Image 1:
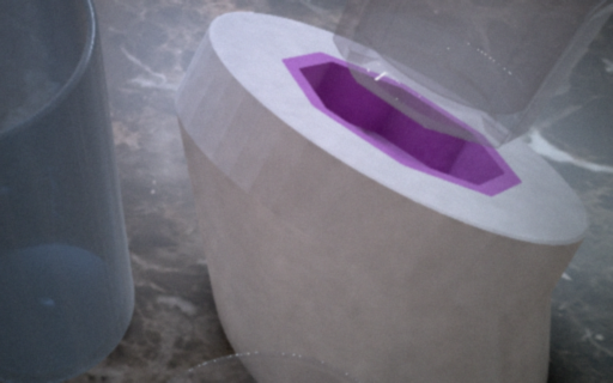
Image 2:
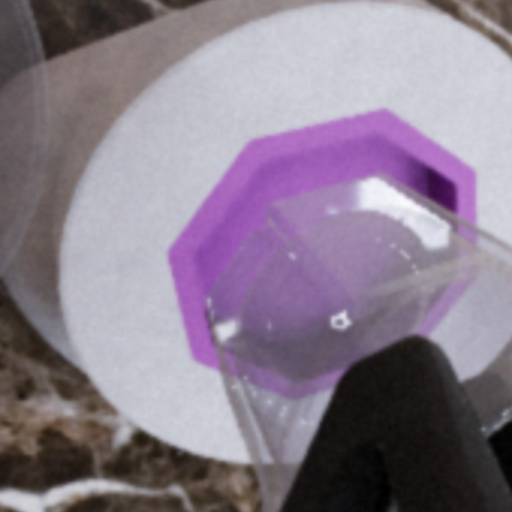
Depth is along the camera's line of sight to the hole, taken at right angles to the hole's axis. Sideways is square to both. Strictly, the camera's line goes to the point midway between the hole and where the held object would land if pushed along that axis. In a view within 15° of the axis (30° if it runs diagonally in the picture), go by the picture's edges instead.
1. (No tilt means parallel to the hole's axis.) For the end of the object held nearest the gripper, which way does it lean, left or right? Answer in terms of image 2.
right

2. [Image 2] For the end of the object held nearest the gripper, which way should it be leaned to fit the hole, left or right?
left

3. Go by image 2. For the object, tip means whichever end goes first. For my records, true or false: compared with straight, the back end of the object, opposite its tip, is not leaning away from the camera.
True

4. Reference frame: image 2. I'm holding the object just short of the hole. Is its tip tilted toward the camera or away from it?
Away from the camera.

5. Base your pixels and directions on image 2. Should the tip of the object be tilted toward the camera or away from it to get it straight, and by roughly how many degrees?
Toward the camera, 3°

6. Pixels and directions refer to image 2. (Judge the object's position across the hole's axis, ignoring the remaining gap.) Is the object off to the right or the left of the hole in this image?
The left

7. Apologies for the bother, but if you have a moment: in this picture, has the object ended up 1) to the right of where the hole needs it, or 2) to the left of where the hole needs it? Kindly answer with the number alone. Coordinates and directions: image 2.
2

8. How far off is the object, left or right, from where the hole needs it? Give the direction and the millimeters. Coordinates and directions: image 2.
4 mm left
